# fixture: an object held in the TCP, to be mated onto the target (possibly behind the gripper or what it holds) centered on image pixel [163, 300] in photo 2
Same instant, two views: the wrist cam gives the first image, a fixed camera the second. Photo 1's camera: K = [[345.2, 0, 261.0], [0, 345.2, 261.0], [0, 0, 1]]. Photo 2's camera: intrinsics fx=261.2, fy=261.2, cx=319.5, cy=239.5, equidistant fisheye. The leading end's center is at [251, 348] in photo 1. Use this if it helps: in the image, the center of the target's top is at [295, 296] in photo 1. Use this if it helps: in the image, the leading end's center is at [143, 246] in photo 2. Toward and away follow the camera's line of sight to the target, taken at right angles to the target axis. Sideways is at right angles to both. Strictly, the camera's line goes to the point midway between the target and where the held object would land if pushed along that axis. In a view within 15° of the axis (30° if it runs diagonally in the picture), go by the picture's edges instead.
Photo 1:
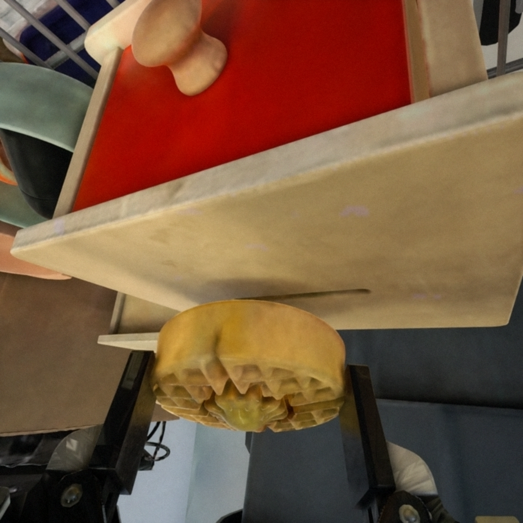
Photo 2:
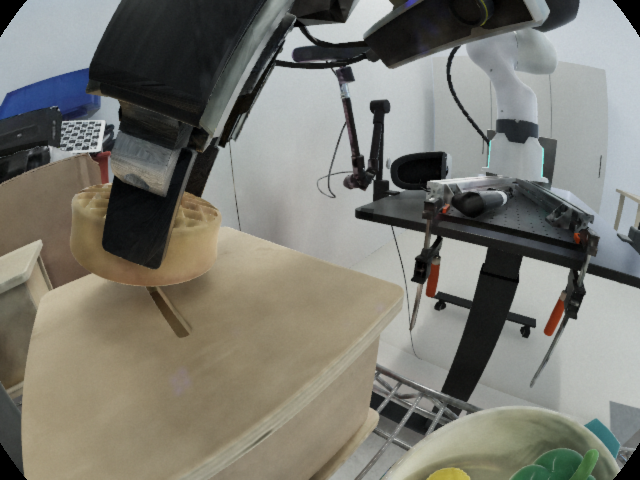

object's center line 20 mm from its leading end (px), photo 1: [247, 398]
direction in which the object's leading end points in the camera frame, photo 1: [0.05, -0.74, 0.66]
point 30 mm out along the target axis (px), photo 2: [143, 236]
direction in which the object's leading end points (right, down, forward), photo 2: [-0.30, 0.92, 0.26]
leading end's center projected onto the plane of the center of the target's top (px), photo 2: [155, 284]
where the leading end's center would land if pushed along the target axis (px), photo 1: [255, 299]

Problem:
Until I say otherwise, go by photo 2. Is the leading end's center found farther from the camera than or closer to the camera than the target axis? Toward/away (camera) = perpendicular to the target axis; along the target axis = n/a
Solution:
farther

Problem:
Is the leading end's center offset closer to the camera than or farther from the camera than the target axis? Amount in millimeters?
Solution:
18.1 mm farther

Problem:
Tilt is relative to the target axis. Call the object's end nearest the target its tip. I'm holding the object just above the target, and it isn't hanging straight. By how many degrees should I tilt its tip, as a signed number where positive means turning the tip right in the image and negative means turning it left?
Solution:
19°

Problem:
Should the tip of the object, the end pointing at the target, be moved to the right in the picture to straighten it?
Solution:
Yes

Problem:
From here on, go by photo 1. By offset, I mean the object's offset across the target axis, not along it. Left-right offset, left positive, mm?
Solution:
16.3 mm
